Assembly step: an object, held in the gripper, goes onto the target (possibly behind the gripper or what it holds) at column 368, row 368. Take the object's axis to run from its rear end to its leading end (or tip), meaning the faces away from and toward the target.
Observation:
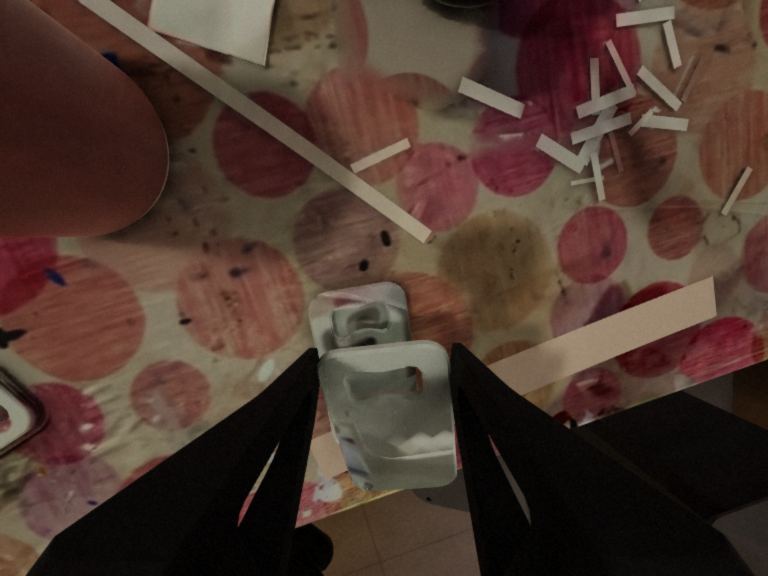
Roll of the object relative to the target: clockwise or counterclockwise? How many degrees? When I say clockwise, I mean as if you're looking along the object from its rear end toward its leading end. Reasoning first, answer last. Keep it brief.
Across its leading end, its midline runs from (336, 426) to (452, 417)
Matched to the target, that would run from (336, 425) to (452, 417)
So it's rolled about 1° counterclockwise
Answer: counterclockwise, 1°

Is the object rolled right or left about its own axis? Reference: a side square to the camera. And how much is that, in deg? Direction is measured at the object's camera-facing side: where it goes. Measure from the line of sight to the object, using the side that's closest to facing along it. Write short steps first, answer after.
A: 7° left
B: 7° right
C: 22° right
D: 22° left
Across its leading end, its midline runs from (336, 426) to (452, 417)
Square to the camera, that would run from (335, 421) to (452, 422)
So it's rolled about 7° left
Answer: A

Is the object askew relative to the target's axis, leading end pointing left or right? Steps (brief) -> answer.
Leading end at (393, 421)
10 mm back along its center line: (394, 443)
If it were straight, that would be at (398, 437)
The difference has a component of 5.9 px left
At about 2.58 px/mm, that's 5.9 / 2.58 = 2.3 mm
Its rear end leans asin(2.3 / 10) = 13° that way, so its leading end points right
Answer: right

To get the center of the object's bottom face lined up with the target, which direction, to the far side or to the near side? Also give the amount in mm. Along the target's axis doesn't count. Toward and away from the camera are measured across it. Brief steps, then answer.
Leading end at (393, 421), target at (368, 368)
Gap along the axis ≈ 32.7 mm
Pushed straight on, it lands at (382, 385)
Its miss has a component of 20.2 px to the far side
Scale that way ≈ 1.79 px/mm
Offset = 20.2 / 1.79 = 11.3 mm
Answer: near side, 11.3 mm

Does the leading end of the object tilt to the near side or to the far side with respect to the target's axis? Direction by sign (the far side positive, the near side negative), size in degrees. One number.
-16

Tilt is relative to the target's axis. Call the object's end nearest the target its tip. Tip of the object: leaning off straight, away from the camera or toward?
Toward

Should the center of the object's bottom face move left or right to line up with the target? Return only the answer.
left
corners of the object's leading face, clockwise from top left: (312, 349), (447, 335), (456, 477), (355, 484)
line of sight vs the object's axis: 51°
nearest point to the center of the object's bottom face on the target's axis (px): (376, 401)
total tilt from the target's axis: 20°
